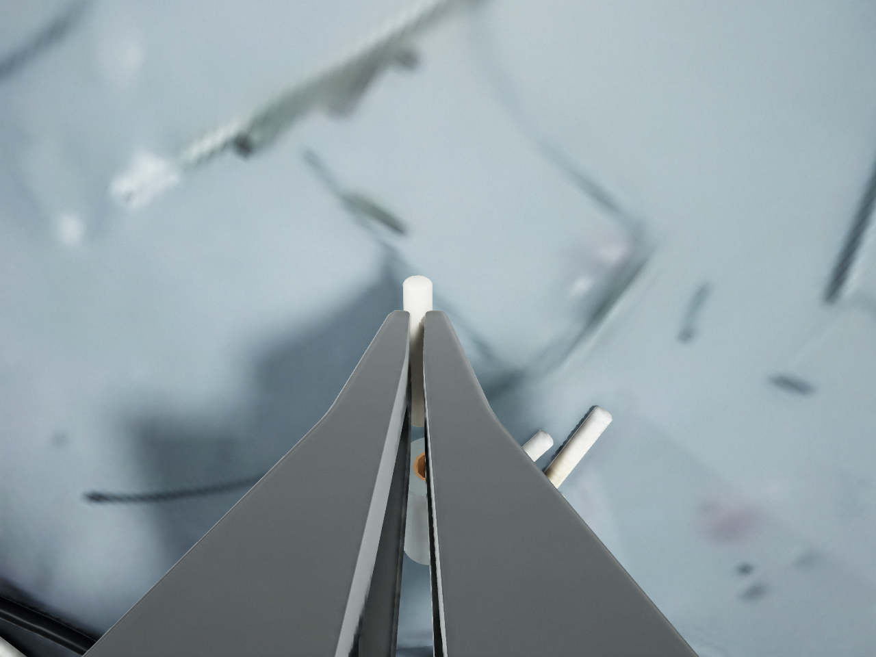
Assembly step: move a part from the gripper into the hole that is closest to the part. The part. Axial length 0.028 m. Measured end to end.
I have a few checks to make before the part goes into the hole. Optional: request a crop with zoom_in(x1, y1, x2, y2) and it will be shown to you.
zoom_in(260, 190, 620, 550)
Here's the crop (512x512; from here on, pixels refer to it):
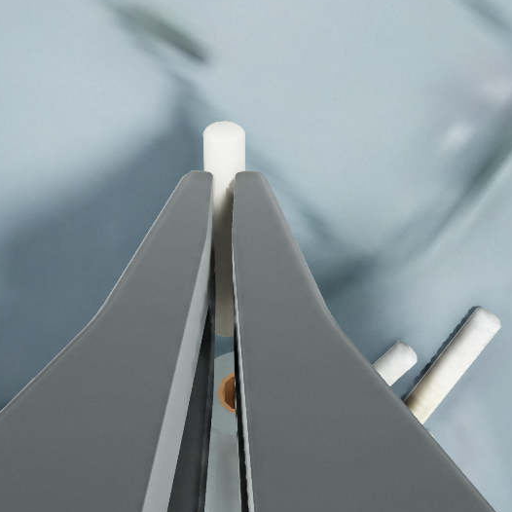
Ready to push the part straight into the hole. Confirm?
Not yet. Tilt the part's back end 19.6° nearer to the camera, pivoting on its leading end. Shift the part 2.1 mm to the right and 2.8 mm further from the camera. Then push it straight in.
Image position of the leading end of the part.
(227,327)
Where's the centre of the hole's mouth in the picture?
(242,392)
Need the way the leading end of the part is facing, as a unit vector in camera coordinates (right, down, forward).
[0.00, 0.84, 0.54]
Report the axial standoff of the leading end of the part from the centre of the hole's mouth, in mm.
22.7 mm
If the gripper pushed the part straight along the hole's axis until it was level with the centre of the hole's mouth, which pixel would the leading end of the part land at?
(227,409)
